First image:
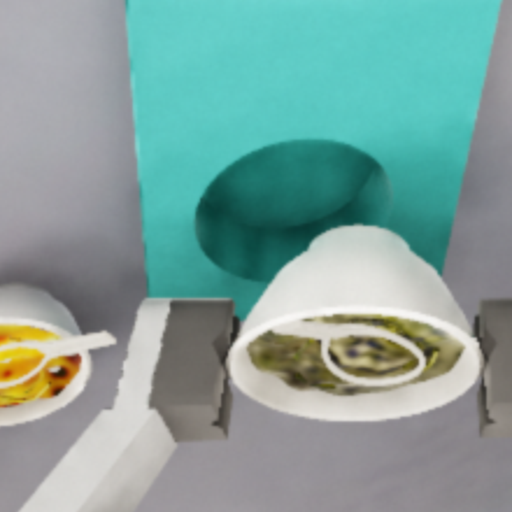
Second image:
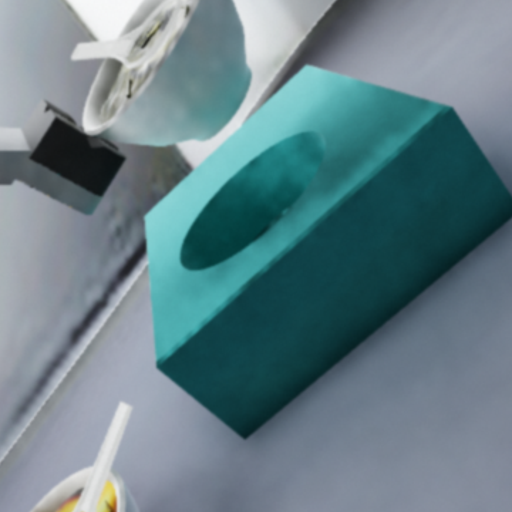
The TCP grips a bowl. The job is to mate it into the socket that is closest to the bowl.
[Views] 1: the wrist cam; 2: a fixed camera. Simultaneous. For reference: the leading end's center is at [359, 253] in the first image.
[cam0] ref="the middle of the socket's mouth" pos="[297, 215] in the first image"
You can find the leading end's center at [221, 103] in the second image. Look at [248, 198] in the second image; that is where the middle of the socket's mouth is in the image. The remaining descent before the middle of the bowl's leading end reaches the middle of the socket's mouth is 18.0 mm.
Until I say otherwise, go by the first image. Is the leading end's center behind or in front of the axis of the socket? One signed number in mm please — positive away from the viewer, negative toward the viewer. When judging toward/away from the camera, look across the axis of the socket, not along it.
-5.3
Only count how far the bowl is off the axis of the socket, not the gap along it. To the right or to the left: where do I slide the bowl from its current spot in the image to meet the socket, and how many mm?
To the left, 10.7 mm
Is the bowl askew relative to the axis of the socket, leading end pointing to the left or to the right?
Right
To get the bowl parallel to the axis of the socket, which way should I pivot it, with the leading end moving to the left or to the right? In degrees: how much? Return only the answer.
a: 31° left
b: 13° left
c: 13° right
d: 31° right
b
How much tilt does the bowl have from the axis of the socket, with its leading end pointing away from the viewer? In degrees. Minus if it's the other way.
-8
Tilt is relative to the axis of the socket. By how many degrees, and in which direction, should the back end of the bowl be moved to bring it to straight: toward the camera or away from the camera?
8°, toward the camera
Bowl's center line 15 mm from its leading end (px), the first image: [357, 332]
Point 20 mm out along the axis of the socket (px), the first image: [308, 294]
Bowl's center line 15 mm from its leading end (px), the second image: [166, 61]
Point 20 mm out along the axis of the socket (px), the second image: [187, 132]
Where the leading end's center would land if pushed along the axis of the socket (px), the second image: [273, 162]
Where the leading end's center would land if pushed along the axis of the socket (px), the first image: [343, 186]
